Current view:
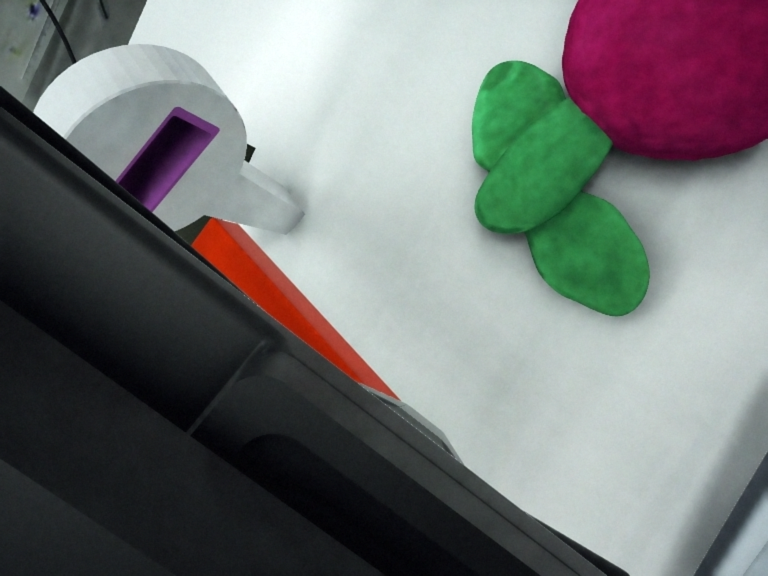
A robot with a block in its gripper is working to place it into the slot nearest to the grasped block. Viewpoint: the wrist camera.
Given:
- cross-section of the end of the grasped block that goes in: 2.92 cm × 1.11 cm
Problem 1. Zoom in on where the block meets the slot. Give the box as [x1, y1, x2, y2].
[30, 100, 290, 360]
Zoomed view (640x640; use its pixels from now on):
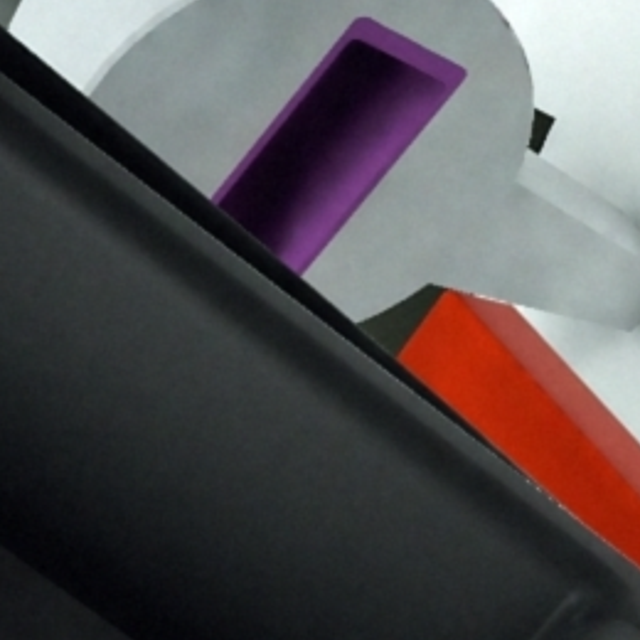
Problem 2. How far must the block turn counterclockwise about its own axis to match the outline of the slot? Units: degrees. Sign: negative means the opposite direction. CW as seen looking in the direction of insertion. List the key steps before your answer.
Across its leading end, its midline runs from (327, 502) to (480, 293)
Matched to the slot, that would run from (325, 502) to (482, 293)
So it's rolled about 1° counterclockwise
Final answer: -1
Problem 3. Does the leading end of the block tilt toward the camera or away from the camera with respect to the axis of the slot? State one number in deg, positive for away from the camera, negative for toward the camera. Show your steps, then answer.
If it were straight, the block would be seen about 53° from end-on
It's seen about 56° from end-on
Its rear end leans 56 - 53 = 3° away from the camera, so its leading end points toward the camera
Final answer: -3
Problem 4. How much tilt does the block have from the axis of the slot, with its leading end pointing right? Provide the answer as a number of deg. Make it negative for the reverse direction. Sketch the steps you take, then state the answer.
Leading end at (402, 399)
10 mm back along its center line: (455, 462)
If it were straight, that would be at (444, 467)
The difference has a component of 11.7 px right
At about 9.94 px/mm, that's 11.7 / 9.94 = 1.2 mm
Its rear end leans asin(1.2 / 10) = 7° that way, so its leading end points left
Final answer: -7
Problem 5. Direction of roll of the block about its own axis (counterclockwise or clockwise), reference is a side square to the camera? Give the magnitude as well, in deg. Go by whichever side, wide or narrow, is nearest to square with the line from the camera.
27 degrees counterclockwise
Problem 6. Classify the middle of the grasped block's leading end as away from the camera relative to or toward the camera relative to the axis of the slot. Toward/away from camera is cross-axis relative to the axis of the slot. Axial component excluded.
Away
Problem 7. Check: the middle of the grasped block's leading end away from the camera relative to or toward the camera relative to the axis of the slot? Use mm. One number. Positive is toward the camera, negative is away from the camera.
-3.7
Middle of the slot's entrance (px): (313, 170)
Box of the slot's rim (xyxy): [174, 35, 449, 290]
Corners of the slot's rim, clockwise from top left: (352, 35), (449, 85), (279, 290), (174, 257)
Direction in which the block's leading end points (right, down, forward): [-0.66, -0.66, 0.36]
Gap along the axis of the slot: 30.8 mm
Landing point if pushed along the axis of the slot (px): (285, 212)
